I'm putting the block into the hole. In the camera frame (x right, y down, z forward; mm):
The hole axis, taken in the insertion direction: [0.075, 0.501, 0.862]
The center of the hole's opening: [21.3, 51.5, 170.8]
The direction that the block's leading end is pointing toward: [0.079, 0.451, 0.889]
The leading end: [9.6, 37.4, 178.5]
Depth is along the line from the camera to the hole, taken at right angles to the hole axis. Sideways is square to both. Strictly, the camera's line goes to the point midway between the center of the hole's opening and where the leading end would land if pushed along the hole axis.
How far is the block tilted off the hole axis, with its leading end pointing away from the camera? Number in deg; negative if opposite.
+3

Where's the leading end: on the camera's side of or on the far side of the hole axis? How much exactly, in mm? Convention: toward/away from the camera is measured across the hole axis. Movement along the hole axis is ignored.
15.5 mm to the far side

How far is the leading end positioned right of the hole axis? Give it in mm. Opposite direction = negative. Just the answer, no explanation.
-12.3

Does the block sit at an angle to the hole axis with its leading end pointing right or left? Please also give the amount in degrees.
0 degrees
